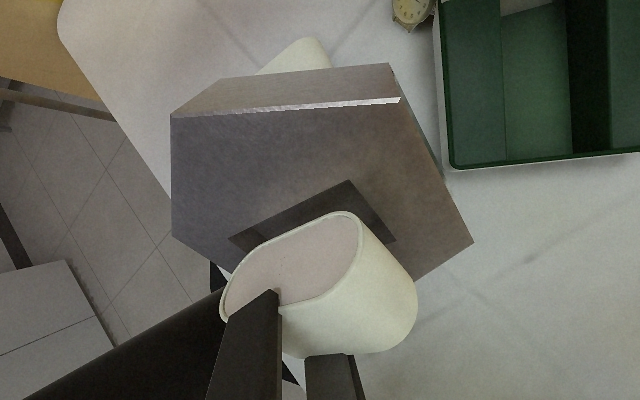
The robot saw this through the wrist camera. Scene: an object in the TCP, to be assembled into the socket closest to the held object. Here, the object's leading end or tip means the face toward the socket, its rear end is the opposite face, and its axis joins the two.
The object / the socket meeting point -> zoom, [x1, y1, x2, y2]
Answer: [180, 100, 480, 400]
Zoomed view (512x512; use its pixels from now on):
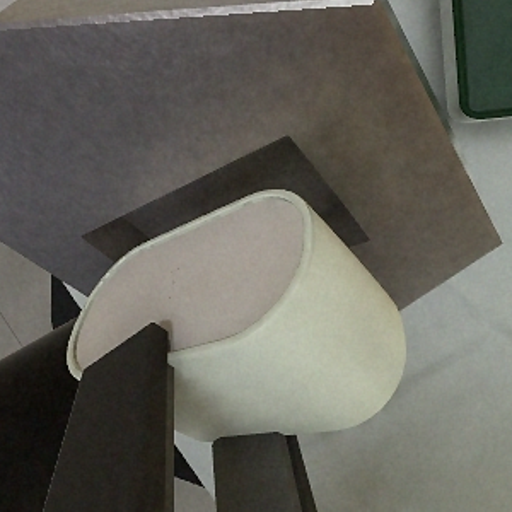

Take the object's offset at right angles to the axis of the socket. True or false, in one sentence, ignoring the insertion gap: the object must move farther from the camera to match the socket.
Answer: False, it must not move farther from the camera.

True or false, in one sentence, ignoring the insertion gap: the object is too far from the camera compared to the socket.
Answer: True, it is too far from the camera.
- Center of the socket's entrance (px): (216,238)
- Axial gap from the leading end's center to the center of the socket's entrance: 4 mm
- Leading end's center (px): (238,262)
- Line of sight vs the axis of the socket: 52.5°

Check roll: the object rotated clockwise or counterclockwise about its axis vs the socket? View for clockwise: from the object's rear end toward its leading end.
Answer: Counterclockwise
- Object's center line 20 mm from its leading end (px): (227,326)

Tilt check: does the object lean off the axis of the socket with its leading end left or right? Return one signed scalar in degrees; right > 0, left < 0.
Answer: 0.8
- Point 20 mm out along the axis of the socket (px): (204,299)
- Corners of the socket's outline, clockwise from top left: (79,236), (288,134), (372,241), (171,303)
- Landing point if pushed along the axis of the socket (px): (239,250)
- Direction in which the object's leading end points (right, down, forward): [0.13, -0.66, 0.74]

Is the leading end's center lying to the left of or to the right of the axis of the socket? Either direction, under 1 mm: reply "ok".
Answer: Right
